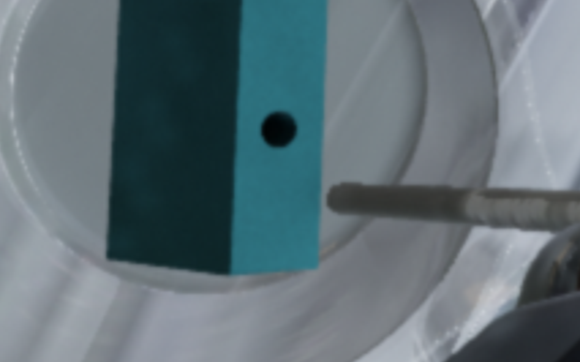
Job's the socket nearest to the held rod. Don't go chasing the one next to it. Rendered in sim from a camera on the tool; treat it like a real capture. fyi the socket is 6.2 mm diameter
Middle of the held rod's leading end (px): x=338, y=198
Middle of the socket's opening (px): x=279, y=129
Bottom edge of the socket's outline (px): x=277, y=148
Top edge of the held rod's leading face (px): x=339, y=184
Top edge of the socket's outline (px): x=280, y=110
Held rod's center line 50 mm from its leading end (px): x=437, y=204
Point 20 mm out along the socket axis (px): x=339, y=129
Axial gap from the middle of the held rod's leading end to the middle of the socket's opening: 1.3 mm
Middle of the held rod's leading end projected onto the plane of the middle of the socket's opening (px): x=334, y=198
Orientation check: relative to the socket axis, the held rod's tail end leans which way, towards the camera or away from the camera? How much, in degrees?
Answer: Towards, 12.8 degrees
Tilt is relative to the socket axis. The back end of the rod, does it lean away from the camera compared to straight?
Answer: No
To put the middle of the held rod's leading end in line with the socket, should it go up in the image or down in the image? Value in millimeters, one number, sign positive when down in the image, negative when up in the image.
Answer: -11.4
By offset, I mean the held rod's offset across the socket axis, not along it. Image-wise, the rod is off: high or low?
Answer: Low
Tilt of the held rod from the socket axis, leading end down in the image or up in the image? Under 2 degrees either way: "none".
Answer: none
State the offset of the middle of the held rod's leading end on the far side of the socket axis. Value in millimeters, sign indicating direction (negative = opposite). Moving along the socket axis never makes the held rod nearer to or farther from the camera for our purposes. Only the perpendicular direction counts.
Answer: 11.2
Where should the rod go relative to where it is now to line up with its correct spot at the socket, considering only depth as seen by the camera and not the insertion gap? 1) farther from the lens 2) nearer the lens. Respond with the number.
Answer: 2
